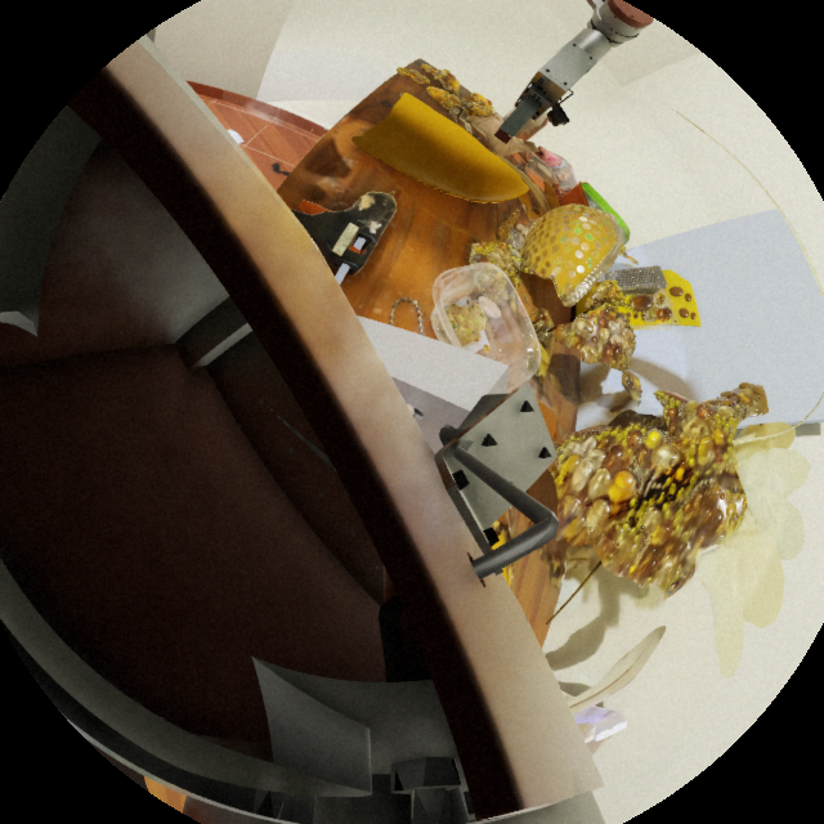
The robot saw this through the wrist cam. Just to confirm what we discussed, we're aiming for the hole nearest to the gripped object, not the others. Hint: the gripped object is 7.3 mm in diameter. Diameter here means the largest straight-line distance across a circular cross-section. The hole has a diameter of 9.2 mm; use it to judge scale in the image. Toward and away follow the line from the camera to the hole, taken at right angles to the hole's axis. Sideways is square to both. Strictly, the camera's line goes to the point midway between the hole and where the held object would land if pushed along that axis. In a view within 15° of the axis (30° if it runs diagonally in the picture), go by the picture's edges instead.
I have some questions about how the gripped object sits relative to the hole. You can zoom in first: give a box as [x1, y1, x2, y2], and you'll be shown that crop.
[350, 340, 480, 470]
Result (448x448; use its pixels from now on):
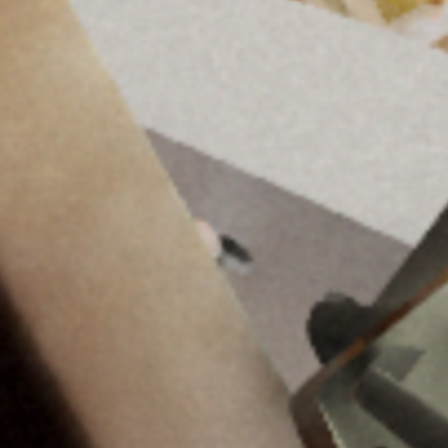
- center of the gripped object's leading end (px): (207, 236)
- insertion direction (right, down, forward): [0.61, -0.66, 0.44]
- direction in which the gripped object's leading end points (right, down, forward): [0.71, -0.53, 0.46]
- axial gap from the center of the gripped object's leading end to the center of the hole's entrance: 1.3 mm
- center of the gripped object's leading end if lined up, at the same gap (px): (228, 260)
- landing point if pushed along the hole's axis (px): (212, 231)
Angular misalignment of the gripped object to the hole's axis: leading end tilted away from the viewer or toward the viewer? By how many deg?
Hard to tell from this view: probably between 19° toward and 8° away. I'd look again from closer, or from another side.
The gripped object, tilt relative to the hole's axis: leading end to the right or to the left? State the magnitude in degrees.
Can't tell exactly from this view: probably between 6° left and 22° right. A closer look or another angle would help.
